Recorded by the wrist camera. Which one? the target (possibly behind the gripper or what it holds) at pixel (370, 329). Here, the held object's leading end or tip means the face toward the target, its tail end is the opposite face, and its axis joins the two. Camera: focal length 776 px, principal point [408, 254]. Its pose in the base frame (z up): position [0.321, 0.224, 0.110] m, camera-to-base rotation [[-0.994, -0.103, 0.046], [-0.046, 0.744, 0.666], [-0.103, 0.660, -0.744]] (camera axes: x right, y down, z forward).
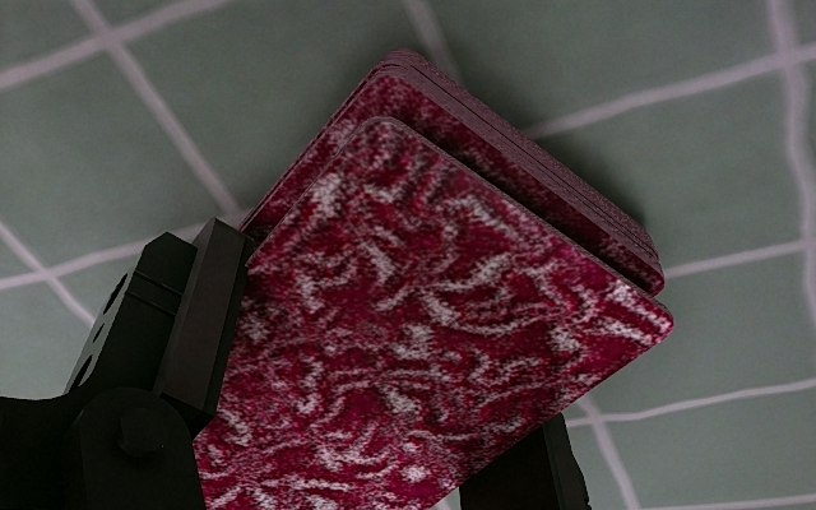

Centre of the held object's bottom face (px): [359, 388]
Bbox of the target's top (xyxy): [122, 60, 678, 488]
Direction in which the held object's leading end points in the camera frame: [-0.03, -0.61, 0.79]
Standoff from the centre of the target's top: 13 mm
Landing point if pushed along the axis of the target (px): [370, 329]
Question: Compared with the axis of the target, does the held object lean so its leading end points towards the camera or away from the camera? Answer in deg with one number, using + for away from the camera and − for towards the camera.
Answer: 5
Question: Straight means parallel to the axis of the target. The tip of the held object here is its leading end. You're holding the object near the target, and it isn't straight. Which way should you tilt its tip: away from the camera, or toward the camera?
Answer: toward
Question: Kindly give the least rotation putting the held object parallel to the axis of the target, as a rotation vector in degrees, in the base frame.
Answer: [-4, 7, 0]
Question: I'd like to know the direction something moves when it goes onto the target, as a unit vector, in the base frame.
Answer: [0.00, 0.00, -1.00]
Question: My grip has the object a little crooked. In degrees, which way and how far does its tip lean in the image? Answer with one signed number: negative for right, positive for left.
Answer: 7°
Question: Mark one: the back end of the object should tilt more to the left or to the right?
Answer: left
